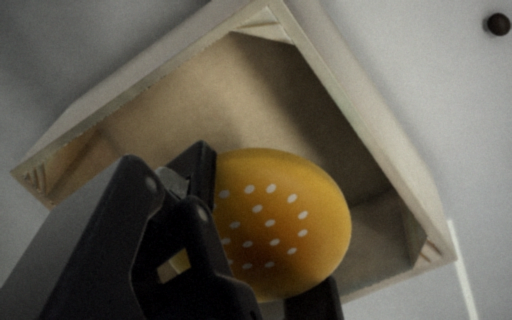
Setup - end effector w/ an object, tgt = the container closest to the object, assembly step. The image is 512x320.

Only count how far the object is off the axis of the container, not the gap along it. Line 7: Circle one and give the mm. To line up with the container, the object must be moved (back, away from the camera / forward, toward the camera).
Back, away from the camera, 11.6 mm
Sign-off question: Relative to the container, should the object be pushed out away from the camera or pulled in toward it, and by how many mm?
Out away from the camera, 11.6 mm
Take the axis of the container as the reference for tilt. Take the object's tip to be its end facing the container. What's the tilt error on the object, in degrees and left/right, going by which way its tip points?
7° left
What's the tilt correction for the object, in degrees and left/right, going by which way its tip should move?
7° right
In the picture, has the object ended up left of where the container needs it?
No
